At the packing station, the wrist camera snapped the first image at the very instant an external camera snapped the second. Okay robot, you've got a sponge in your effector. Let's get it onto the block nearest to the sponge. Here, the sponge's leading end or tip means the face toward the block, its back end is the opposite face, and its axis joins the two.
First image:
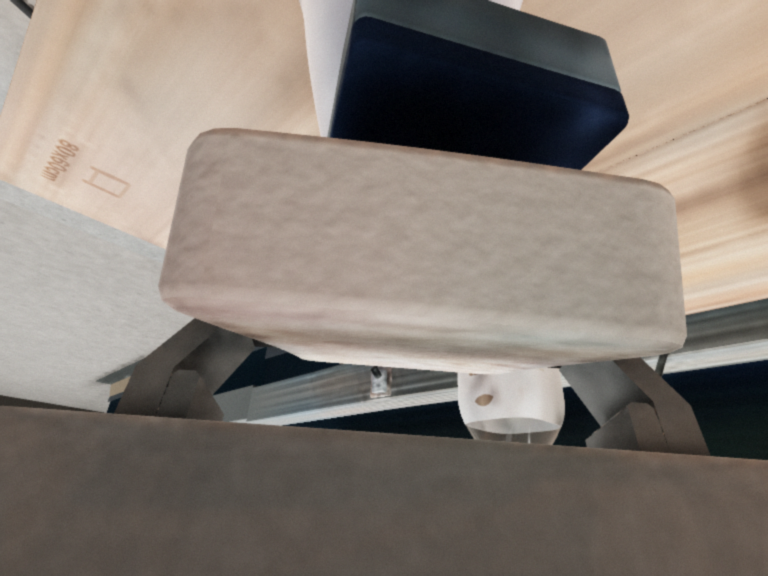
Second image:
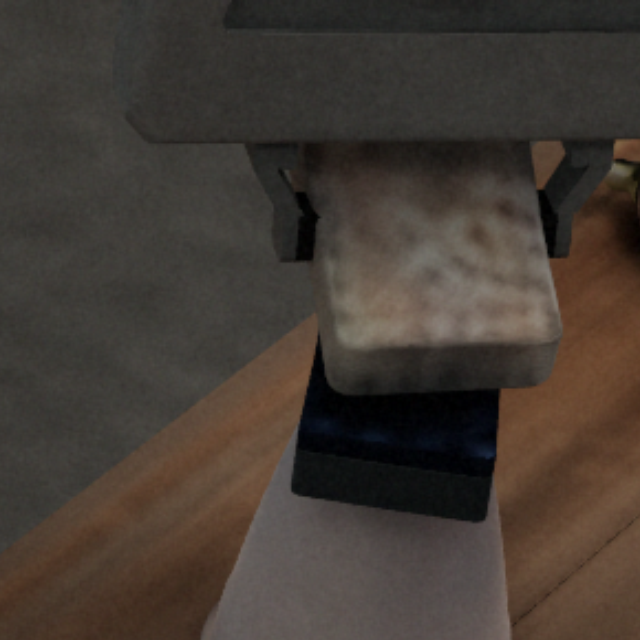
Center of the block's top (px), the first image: (402, 246)
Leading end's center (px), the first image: (416, 261)
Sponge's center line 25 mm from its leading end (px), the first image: (411, 355)
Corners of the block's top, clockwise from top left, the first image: (344, 31), (637, 119), (424, 329), (288, 308)
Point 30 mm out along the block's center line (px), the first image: (398, 334)
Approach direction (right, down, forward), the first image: [0.05, -0.89, 0.46]
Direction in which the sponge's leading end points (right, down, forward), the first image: [0.08, -0.97, 0.23]
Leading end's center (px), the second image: (417, 249)
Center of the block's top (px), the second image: (411, 322)
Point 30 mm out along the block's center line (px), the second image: (422, 248)
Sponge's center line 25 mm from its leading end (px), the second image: (428, 200)
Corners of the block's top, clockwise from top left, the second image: (331, 192), (520, 219), (496, 458), (297, 431)
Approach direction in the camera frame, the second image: [-0.15, 0.76, 0.63]
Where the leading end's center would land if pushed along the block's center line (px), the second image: (411, 288)
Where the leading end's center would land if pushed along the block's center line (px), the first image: (417, 213)

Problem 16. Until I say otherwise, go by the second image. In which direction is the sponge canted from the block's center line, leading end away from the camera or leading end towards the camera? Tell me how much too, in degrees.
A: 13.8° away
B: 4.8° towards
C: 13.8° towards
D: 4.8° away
A

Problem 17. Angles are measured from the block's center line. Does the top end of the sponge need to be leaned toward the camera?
No

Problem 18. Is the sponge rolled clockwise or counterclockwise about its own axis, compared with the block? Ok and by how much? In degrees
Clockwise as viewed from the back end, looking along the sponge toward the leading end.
Counterclockwise, 14.5°

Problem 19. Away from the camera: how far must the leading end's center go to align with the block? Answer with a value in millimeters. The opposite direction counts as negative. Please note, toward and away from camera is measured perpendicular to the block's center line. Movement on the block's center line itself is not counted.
-18

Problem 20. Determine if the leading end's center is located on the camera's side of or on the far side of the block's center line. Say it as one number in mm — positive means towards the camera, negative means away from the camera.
-18

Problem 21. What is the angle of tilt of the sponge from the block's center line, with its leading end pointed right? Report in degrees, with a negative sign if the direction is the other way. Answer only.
-2.5

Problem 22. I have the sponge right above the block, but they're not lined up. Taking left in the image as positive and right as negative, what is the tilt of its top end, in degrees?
-2.5°

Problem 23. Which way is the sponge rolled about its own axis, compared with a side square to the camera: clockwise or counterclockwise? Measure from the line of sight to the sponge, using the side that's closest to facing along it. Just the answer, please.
Counterclockwise

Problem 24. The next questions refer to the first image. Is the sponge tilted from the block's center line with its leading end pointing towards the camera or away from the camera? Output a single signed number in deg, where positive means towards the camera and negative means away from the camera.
+13.9

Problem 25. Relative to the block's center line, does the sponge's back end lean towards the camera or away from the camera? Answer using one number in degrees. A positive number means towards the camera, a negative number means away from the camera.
-13.9

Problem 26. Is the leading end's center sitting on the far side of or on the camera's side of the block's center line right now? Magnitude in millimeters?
Camera's side, 17 mm
